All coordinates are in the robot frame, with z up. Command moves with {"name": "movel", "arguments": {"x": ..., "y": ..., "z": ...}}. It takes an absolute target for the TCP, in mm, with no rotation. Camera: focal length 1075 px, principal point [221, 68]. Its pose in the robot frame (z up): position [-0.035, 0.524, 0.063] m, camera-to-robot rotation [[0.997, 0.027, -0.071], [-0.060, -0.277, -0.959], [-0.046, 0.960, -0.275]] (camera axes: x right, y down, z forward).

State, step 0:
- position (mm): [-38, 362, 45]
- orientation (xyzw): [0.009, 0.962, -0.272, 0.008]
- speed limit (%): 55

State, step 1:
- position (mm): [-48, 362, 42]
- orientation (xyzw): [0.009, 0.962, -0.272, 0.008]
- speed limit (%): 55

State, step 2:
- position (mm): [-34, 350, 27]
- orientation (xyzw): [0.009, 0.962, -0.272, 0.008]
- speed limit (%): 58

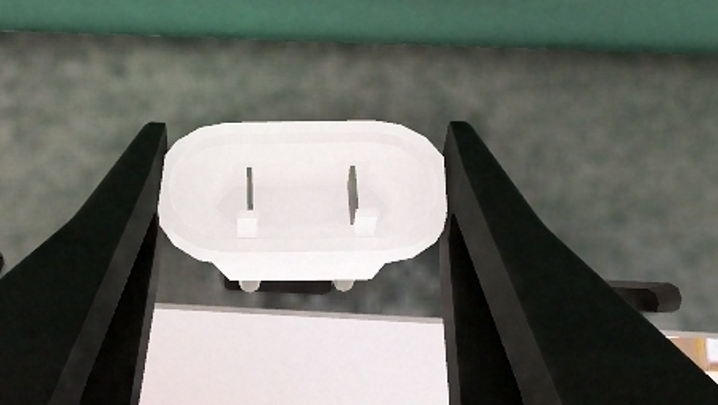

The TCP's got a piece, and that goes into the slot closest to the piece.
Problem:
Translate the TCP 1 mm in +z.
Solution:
{"name": "movel", "arguments": {"x": -34, "y": 350, "z": 28}}
